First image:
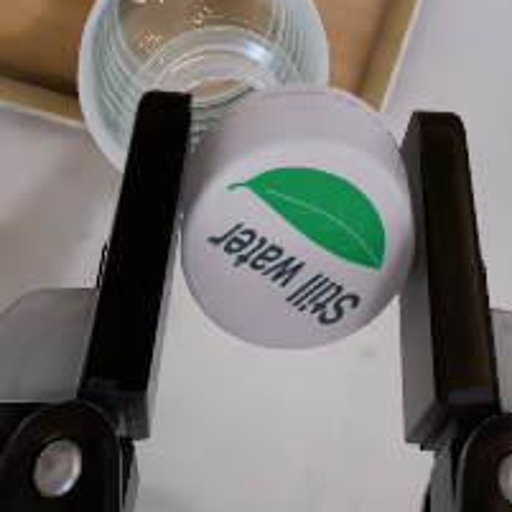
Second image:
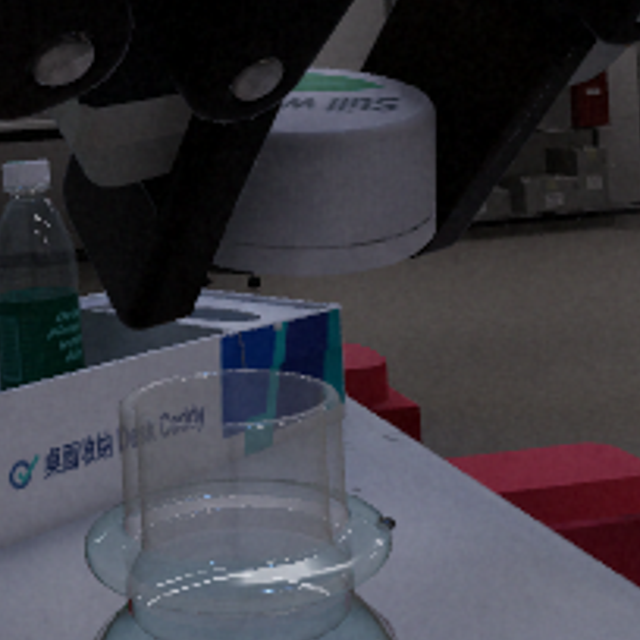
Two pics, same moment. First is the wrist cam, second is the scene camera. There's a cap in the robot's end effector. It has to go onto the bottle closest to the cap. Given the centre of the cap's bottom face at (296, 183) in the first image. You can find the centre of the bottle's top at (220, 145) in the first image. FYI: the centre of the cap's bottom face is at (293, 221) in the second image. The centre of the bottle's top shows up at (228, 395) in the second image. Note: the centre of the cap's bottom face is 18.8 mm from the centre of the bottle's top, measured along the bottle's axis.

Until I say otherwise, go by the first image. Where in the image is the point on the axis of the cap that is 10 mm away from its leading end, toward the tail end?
(298, 224)
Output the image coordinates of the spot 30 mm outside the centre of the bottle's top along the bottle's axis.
(231, 210)
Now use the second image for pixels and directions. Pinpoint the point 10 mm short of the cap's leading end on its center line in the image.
(294, 140)
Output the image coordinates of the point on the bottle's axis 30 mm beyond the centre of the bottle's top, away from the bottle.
(212, 133)
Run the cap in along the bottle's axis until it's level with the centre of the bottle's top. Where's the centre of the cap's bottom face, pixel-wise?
(303, 380)
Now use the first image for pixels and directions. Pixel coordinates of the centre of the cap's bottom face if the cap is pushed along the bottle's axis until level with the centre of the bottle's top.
(281, 146)
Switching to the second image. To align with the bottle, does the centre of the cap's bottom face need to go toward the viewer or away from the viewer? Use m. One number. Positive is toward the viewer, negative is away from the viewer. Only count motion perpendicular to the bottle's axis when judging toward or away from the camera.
0.006
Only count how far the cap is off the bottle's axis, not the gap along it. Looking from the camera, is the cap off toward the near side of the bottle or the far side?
Far side
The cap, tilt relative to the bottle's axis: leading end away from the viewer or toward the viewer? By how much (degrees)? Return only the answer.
away, 15°
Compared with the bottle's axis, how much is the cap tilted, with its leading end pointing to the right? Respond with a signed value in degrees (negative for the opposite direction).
-3
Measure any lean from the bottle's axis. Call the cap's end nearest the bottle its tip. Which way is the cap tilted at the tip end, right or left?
Left
